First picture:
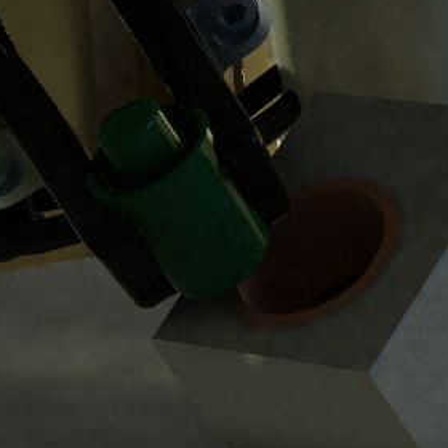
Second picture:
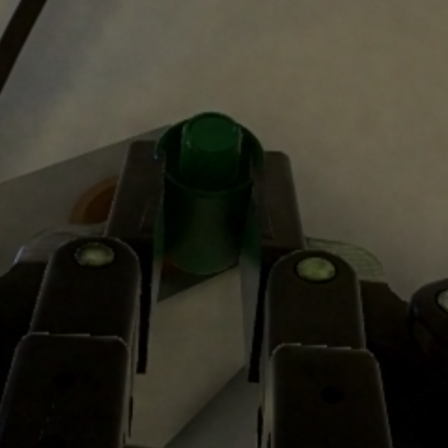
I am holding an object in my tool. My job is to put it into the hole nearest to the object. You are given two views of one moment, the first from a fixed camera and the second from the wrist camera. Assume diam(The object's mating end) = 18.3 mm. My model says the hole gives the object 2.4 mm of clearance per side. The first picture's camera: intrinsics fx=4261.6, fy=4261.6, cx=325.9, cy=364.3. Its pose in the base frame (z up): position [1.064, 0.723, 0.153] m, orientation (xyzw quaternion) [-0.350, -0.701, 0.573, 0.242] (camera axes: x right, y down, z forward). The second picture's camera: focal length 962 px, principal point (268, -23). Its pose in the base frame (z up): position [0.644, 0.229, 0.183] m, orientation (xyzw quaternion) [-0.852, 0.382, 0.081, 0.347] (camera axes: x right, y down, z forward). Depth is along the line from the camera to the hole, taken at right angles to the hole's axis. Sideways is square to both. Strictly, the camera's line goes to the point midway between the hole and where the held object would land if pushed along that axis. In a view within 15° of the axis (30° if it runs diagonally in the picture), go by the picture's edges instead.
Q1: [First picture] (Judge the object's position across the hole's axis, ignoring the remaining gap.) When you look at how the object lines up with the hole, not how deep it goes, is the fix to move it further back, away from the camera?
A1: No
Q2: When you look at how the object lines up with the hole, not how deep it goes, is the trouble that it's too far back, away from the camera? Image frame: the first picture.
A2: Yes
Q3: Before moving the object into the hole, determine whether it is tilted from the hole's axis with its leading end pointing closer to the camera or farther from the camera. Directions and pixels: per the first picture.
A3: closer
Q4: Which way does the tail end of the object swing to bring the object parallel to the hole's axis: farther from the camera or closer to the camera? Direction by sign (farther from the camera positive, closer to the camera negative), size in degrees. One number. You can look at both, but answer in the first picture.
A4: -4
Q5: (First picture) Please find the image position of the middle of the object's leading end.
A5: (221, 259)
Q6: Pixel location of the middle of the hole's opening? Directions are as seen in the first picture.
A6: (310, 251)
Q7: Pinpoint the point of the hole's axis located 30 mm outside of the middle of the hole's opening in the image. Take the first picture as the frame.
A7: (212, 107)
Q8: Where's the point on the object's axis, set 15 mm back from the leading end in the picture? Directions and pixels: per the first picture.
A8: (170, 184)
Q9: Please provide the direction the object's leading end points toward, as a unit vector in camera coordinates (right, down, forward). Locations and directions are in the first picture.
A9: [0.46, 0.68, 0.57]
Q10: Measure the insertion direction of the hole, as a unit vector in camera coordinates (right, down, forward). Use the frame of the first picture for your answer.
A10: [0.44, 0.64, 0.63]
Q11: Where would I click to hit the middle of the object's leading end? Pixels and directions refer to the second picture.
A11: (201, 239)
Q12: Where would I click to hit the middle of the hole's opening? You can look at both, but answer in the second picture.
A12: (144, 222)
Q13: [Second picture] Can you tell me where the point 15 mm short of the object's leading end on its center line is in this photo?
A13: (207, 182)
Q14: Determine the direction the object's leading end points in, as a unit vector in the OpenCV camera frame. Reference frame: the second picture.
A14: [-0.10, 0.81, 0.57]
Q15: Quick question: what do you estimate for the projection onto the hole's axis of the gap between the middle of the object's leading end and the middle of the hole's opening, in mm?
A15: 3.0
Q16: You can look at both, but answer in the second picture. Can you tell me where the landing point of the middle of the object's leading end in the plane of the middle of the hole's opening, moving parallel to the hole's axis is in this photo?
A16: (200, 251)
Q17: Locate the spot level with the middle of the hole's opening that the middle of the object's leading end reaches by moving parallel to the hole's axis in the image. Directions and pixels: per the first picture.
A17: (231, 272)
